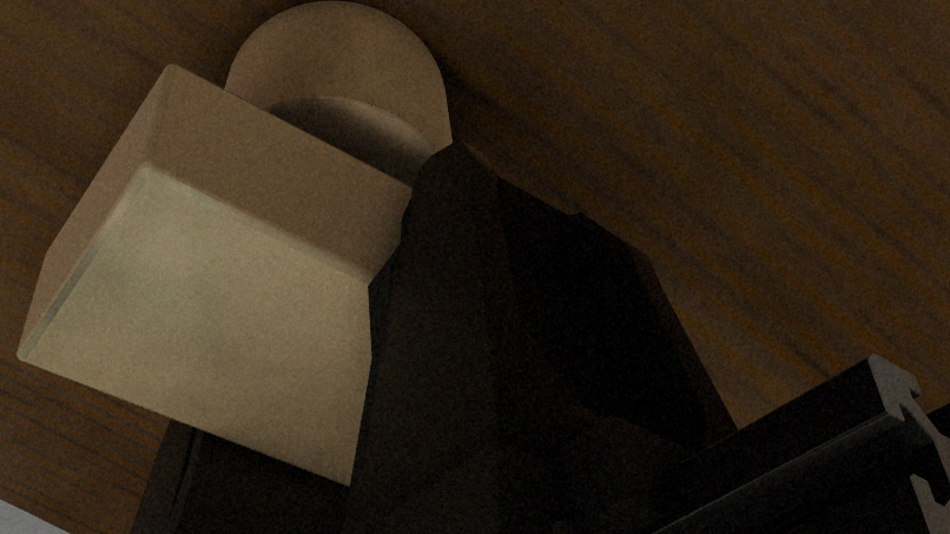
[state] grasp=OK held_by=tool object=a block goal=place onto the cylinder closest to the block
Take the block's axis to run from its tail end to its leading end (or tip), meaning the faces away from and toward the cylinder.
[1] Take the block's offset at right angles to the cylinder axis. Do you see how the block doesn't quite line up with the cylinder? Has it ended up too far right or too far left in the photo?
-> It's ended up too far right.
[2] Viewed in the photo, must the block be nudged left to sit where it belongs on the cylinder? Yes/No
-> Yes
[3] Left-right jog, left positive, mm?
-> 4 mm
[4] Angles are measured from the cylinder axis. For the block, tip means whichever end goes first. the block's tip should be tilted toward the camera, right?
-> no
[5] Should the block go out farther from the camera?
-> No
